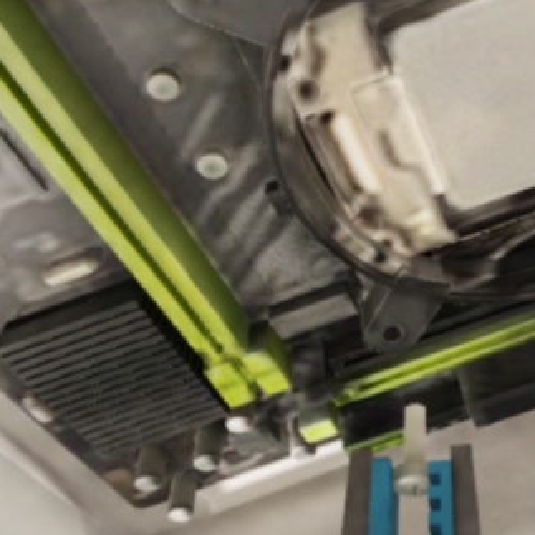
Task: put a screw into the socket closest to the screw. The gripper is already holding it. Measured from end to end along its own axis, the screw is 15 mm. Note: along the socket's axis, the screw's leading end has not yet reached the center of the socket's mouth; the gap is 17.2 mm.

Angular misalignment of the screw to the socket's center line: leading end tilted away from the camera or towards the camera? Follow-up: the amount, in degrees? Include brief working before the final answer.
Leading end at [415, 407]
10 mm back along its center line: [415, 460]
If it were straight, that would be at [423, 454]
The difference has a component of 4.8 px away from the camera
At about 3.35 px/mm, that's 4.8 / 3.35 = 1.4 mm
Its rear end leans asin(1.4 / 10) = 8° that way, so its leading end points towards the camera
Answer: Towards, 8 degrees
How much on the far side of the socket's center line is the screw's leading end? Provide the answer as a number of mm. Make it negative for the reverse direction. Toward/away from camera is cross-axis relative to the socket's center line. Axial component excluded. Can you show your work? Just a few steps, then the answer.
Leading end at [415, 407], socket at [392, 334]
Gap along the axis ≈ 17.2 mm
Pushed straight in, it lands at [403, 338]
Its miss has a component of 6.1 px away from the camera
Scale that way ≈ 3.35 px/mm
Offset = 6.1 / 3.35 = 1.8 mm
Answer: 1.8
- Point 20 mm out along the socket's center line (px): [404, 416]
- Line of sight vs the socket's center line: 47 degrees
